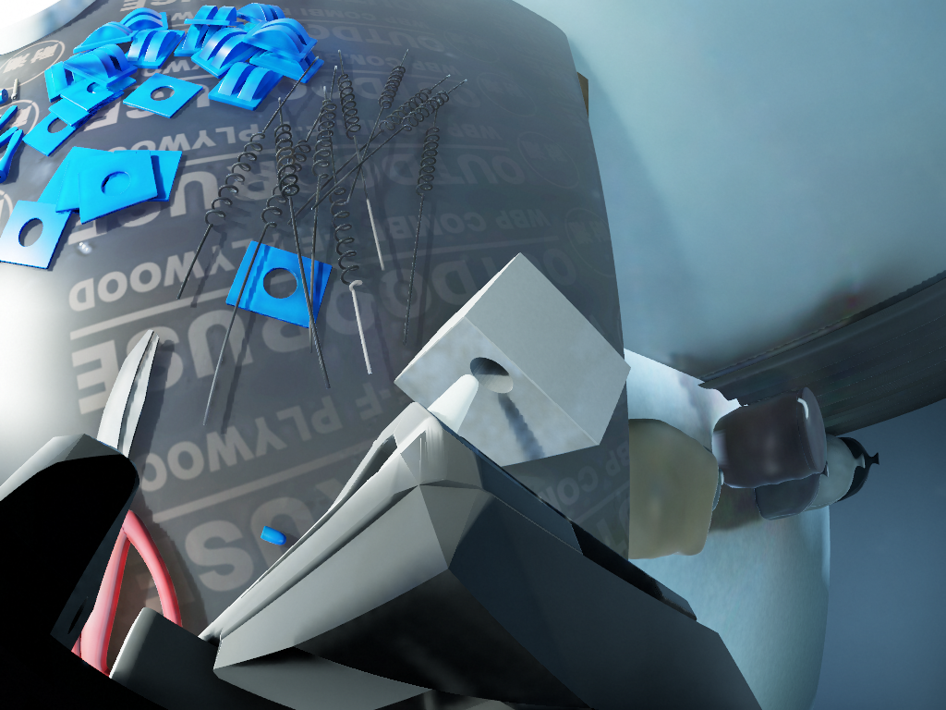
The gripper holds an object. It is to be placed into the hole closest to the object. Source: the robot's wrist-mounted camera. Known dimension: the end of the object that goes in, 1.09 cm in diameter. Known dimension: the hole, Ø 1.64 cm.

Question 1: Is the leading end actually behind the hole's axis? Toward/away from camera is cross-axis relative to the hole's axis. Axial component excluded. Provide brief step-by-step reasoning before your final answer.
Leading end at (472, 378), hole at (491, 375)
Gap along the axis ≈ 7.6 mm
Pushed straight in, it lands at (484, 362)
Its miss has a component of 6.7 px toward the viewer
Scale that way ≈ 1.68 px/mm
Offset = 6.7 / 1.68 = 4.0 mm
So: No
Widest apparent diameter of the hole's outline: 49 px
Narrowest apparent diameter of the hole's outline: 27 px
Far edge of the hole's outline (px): (483, 385)
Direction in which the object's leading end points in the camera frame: [0.50, -0.66, 0.56]
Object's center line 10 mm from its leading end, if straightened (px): (455, 401)
